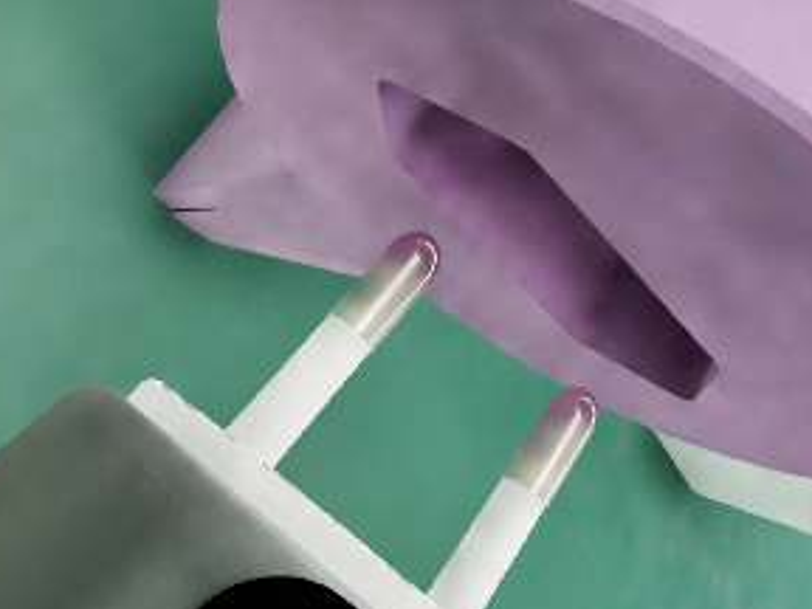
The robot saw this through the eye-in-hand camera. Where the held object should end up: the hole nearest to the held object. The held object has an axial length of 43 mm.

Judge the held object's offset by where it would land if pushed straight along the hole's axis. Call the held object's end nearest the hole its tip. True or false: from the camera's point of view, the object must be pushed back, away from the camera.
False

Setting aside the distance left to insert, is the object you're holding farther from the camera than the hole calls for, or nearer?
Farther

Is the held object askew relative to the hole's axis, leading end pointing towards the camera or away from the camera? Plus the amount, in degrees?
2° away

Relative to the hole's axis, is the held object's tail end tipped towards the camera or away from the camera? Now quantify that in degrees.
2° towards
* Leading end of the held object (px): (511,317)
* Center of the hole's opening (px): (554,261)
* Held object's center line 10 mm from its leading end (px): (431,426)
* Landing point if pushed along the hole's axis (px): (527,292)
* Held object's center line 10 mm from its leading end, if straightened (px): (440,434)
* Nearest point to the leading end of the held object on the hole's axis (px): (537,290)
